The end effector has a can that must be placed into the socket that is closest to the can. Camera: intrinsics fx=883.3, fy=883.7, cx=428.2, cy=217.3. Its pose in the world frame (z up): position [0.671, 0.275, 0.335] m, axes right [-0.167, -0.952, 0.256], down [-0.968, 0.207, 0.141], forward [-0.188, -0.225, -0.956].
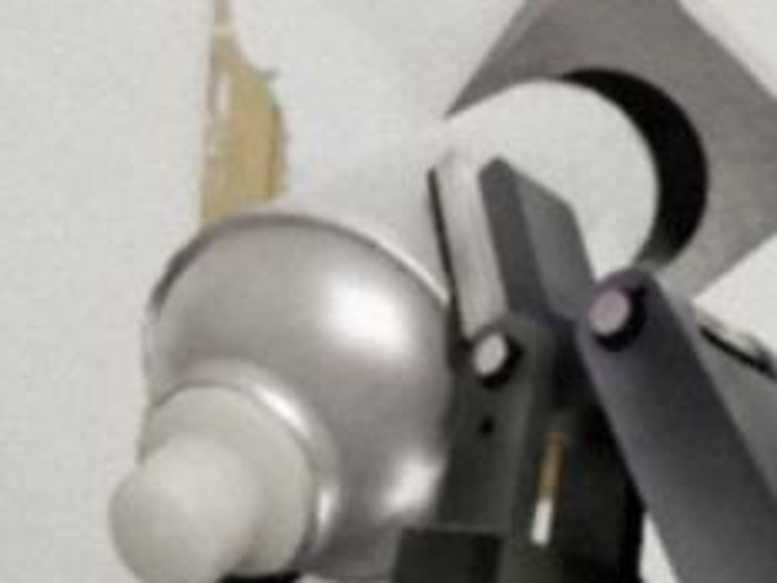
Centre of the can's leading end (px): [547, 189]
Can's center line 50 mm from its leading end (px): [495, 236]
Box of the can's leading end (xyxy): [446, 80, 657, 291]
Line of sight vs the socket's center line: 19 degrees
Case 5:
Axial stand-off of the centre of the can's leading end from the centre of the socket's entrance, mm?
Unclear from this far: about 1 to 29 mm. A closer look would settle it.
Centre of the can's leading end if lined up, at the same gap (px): [589, 183]
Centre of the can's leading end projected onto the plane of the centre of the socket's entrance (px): [552, 186]
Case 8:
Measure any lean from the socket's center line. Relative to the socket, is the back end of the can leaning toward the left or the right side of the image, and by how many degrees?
Toward the right side, 2 degrees
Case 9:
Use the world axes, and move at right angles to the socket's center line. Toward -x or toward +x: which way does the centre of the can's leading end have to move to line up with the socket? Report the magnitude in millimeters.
+x, 0.7 mm
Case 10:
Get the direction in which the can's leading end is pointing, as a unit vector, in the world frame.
[0.03, -0.62, -0.78]
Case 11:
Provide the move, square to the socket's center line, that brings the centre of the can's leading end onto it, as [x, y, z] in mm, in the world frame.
[0.7, -10.0, 8.5]
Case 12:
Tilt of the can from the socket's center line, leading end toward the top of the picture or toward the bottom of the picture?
Up
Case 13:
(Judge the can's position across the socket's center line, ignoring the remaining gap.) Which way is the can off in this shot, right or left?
It's off to the left.
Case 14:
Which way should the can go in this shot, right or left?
It should go right.
